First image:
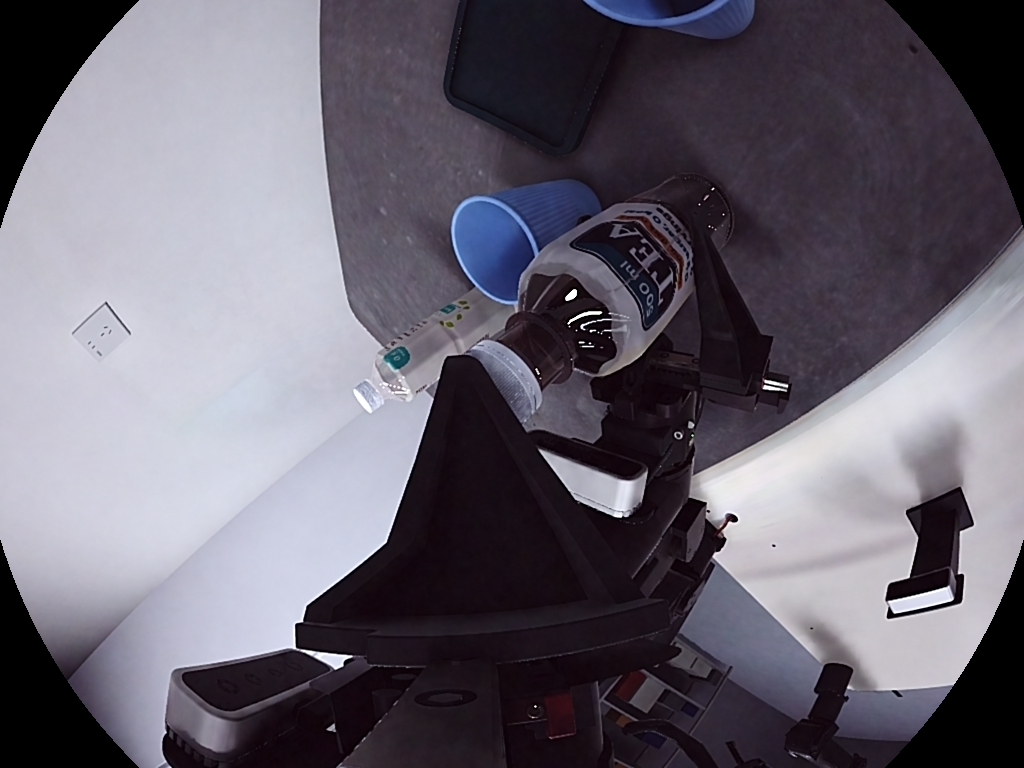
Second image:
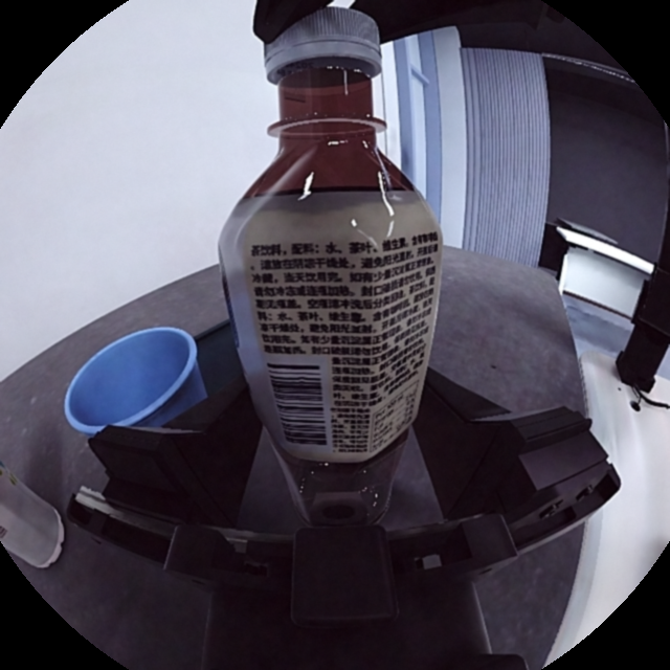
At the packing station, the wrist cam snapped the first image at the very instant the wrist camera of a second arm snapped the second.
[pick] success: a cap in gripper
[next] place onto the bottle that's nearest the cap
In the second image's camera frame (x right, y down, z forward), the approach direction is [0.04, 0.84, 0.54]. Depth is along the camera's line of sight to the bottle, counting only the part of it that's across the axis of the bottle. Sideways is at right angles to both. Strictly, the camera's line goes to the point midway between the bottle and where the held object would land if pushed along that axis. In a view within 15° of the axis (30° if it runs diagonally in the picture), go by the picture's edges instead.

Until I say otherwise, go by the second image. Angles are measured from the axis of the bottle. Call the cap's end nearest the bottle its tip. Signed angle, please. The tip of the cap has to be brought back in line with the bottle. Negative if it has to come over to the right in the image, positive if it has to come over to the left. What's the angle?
2°
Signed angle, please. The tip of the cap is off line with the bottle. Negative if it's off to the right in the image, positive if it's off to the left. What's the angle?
-2°
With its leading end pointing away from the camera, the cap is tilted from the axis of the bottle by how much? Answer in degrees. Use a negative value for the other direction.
3
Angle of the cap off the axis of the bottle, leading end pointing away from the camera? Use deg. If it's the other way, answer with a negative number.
3
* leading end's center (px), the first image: (508, 375)
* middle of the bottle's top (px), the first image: (513, 370)
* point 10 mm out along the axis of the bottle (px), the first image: (494, 387)
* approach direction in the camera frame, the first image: [0.65, -0.58, 0.49]
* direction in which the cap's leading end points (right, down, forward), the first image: [0.66, -0.62, 0.43]
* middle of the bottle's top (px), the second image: (324, 82)
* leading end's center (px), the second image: (324, 73)
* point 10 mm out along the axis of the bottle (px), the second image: (323, 53)
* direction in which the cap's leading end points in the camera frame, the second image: [0.07, 0.81, 0.59]
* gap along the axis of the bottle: 2.9 mm
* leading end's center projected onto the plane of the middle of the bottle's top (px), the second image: (324, 82)
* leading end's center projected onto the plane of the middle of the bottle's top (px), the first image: (513, 371)
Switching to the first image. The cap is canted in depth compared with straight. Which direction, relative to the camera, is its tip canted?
Toward the camera
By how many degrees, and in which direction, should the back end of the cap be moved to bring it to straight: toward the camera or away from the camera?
4°, toward the camera
